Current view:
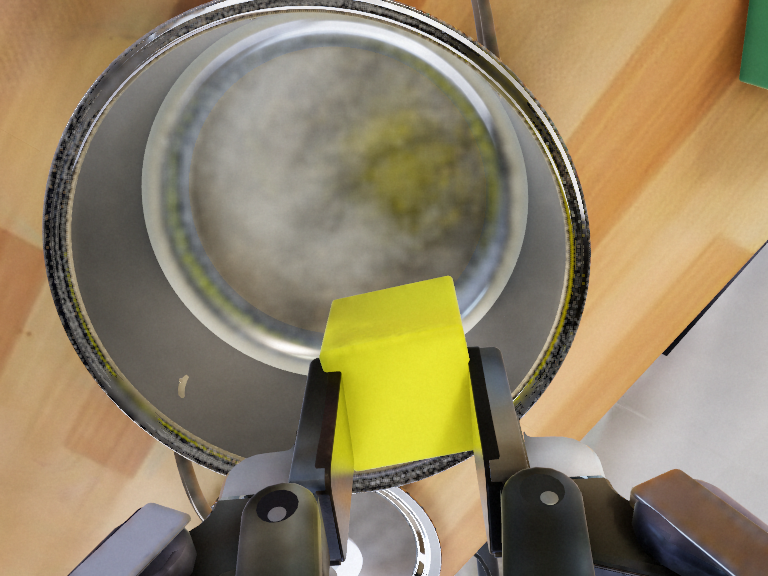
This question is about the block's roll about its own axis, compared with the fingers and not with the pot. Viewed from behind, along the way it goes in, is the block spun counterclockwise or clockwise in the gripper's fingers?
counterclockwise
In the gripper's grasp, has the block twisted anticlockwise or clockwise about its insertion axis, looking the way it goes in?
Anticlockwise
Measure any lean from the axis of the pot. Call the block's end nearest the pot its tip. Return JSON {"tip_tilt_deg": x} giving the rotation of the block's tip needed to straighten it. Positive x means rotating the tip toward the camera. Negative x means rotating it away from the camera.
{"tip_tilt_deg": 3}
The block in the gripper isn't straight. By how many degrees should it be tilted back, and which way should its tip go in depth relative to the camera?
3°, tip toward the camera
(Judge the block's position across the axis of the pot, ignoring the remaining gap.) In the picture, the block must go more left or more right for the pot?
More left
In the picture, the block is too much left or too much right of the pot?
Too much right
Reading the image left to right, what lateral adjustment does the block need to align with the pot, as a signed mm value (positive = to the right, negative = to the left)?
-22.2 mm
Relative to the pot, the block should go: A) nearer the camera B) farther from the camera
A
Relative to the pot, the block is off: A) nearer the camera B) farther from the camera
B
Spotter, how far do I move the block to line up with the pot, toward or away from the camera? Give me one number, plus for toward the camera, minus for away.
+12.4 mm
